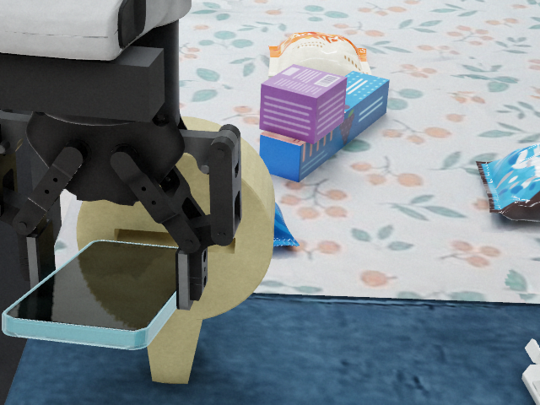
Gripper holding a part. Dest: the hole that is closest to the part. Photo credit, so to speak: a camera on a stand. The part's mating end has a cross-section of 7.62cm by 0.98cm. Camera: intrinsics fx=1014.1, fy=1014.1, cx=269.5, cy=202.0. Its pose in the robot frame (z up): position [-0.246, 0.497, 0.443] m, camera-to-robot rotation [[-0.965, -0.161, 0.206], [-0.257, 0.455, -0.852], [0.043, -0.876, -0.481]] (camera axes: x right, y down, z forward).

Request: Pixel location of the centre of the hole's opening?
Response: (174, 241)
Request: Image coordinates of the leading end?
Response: (151, 251)
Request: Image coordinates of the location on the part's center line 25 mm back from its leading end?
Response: (140, 262)
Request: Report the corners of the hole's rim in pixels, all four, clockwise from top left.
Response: (114, 228), (235, 237), (234, 253), (114, 244)
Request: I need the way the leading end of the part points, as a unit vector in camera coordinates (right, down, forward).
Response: [0.15, -0.22, 0.96]
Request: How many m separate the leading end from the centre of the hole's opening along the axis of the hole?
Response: 0.0142 m
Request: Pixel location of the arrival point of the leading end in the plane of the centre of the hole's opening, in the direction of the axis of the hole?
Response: (154, 240)
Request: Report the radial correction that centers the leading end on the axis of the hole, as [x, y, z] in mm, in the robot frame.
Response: [-13.0, -3.1, 0.1]
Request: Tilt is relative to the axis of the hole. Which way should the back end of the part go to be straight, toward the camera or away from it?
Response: Away from the camera, by 13.8°.
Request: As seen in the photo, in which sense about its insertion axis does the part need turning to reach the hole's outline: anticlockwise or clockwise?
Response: clockwise
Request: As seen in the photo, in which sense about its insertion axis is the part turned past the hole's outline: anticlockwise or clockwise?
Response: anticlockwise
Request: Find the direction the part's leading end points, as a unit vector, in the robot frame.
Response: [0.09, -0.96, -0.27]
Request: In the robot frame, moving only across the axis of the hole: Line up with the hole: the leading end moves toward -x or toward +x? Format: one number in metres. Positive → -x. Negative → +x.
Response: 0.0130
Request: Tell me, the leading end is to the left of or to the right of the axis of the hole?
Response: Left
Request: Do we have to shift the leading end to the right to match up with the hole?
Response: Yes
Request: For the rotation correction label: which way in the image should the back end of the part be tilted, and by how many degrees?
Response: Right, 10.9°
